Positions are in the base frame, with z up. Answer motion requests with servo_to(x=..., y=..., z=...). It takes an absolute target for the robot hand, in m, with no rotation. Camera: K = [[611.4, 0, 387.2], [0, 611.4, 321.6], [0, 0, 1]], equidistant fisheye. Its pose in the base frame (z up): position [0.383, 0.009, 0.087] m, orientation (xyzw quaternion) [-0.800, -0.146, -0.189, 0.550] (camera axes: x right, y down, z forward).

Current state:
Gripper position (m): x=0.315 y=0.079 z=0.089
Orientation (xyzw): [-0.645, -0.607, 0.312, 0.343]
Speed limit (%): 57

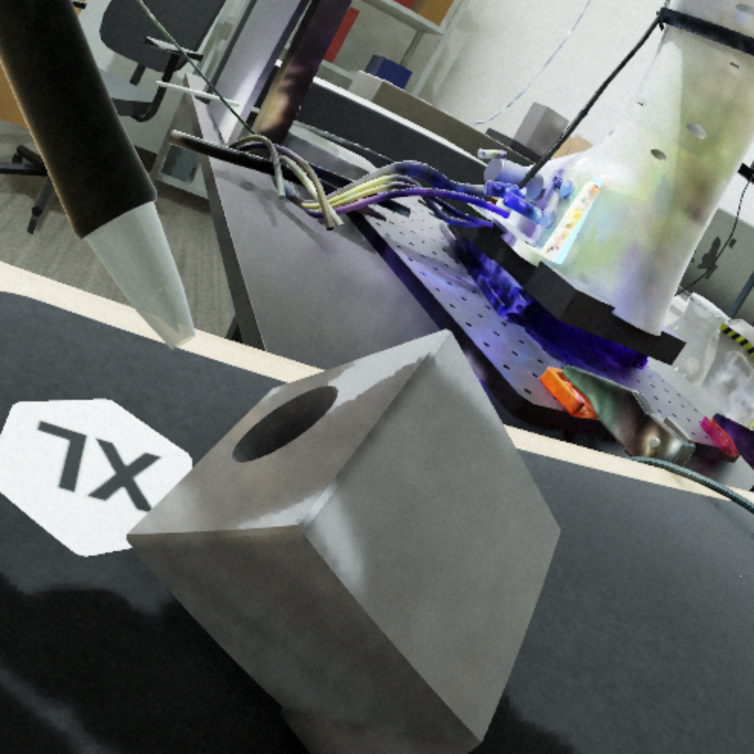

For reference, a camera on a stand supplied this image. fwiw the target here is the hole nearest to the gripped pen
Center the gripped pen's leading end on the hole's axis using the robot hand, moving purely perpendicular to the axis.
servo_to(x=0.317, y=0.082, z=0.092)
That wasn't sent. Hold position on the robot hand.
servo_to(x=0.315, y=0.079, z=0.089)
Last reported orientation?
[-0.645, -0.607, 0.312, 0.343]
